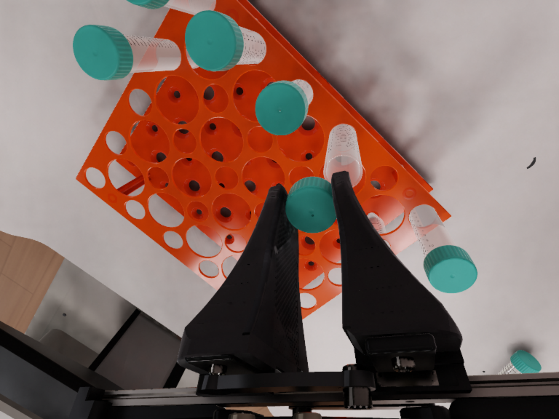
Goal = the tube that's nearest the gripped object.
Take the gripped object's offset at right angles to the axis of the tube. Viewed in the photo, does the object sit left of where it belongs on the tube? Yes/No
Yes
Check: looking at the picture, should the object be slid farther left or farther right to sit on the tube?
Farther right
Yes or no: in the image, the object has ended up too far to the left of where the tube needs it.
Yes
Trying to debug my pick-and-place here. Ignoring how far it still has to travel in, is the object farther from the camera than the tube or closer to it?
Farther
